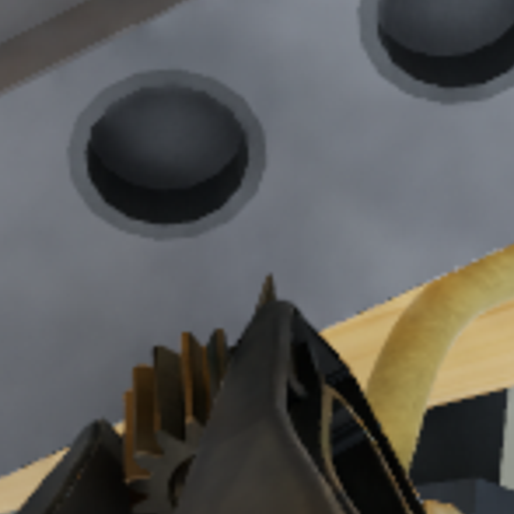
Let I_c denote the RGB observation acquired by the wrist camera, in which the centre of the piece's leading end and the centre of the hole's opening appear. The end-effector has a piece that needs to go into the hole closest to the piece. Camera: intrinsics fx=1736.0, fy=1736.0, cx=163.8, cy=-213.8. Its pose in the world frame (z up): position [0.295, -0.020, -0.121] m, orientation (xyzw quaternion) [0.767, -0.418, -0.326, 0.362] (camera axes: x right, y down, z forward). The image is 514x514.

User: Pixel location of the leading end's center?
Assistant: (210, 397)

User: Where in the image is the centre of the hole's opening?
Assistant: (167, 156)

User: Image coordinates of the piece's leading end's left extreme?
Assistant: (123, 402)

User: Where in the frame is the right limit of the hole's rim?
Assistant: (249, 152)

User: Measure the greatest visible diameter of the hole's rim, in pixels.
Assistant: 163 px

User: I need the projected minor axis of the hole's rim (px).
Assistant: 139 px

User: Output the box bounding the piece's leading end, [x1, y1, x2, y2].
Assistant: [124, 327, 297, 464]

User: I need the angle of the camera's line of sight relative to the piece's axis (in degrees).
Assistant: 42 degrees

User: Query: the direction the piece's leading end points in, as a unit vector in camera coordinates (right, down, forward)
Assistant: [-0.03, -0.38, 0.93]

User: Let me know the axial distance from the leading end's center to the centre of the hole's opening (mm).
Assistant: 36.5 mm

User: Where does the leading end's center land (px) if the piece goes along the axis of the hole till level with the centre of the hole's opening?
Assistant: (198, 198)

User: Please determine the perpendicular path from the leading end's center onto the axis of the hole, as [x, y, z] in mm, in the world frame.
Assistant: [2.5, 6.4, -2.9]

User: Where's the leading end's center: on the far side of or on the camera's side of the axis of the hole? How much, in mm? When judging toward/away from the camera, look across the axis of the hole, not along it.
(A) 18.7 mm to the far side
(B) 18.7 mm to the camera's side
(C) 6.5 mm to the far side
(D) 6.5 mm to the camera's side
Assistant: C

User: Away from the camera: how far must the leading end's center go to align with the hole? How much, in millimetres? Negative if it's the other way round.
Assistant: -6.5

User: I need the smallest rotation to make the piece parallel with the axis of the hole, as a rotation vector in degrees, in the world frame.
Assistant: [-1, 1, 1]

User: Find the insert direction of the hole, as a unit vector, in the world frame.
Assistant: [-0.61, -0.11, -0.78]

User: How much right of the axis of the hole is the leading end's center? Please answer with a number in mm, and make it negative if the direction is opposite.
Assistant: +3.7

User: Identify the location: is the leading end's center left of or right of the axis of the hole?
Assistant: Right

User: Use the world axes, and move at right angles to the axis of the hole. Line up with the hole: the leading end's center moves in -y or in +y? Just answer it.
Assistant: +y
